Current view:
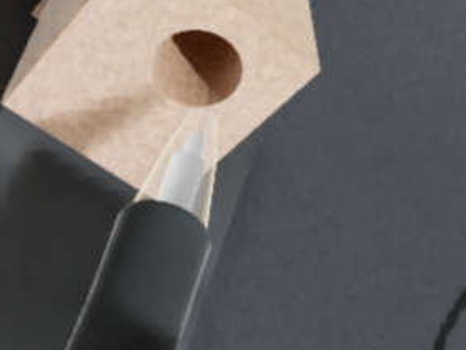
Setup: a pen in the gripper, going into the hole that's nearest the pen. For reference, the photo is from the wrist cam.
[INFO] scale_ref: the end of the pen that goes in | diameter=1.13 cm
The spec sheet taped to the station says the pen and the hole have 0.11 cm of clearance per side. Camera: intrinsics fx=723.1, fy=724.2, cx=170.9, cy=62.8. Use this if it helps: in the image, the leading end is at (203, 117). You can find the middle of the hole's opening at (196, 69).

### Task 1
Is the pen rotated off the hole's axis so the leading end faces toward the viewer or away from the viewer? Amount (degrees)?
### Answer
14 deg toward

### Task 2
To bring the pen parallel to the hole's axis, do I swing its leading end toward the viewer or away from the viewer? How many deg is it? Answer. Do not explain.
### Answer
14 deg away

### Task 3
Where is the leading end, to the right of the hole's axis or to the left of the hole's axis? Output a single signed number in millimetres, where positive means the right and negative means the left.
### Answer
1.5

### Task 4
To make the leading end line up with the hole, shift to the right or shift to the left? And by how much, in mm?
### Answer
1.5 mm left

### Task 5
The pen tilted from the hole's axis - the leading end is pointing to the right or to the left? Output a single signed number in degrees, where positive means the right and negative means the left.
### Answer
12

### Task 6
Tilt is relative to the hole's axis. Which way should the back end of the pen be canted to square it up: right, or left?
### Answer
It should be canted right.

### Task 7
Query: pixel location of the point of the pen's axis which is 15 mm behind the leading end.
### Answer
(171, 211)

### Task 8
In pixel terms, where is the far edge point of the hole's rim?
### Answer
(193, 106)

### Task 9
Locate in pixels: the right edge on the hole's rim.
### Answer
(242, 73)

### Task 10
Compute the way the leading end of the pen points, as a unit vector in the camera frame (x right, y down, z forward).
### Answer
[0.29, -0.70, 0.66]

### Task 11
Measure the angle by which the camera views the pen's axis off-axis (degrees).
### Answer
52

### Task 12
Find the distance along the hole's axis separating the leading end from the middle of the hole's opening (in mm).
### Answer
11.3
